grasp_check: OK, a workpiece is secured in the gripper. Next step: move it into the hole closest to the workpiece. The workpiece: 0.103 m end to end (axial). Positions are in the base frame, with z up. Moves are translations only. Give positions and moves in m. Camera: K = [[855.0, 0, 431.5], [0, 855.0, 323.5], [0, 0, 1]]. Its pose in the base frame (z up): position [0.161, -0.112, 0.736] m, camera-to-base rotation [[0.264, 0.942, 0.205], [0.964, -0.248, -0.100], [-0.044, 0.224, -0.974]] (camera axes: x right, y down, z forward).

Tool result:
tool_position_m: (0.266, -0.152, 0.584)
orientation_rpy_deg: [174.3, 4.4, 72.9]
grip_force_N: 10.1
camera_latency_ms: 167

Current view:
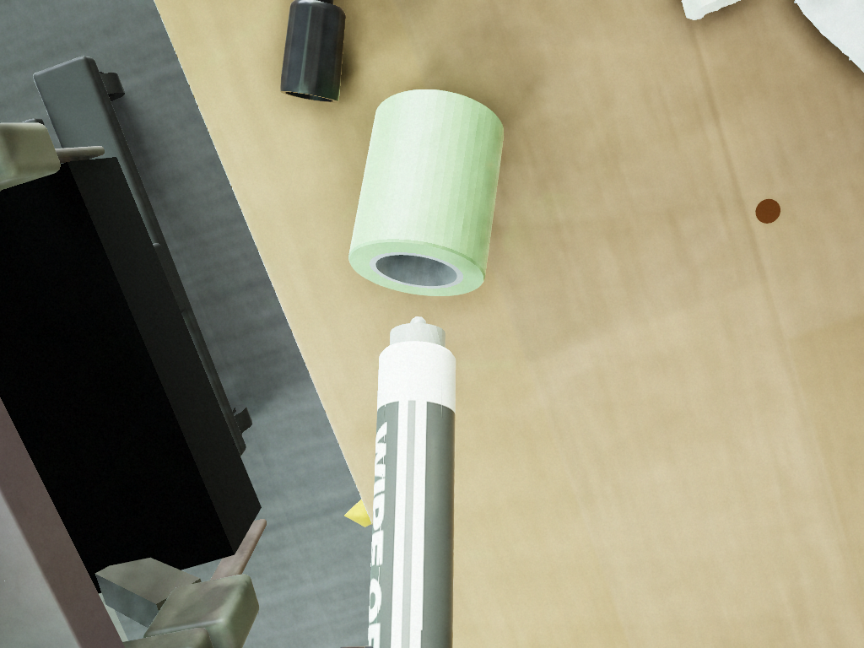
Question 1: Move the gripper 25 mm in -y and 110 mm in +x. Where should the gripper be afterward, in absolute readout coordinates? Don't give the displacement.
(0.376, -0.177, 0.584)
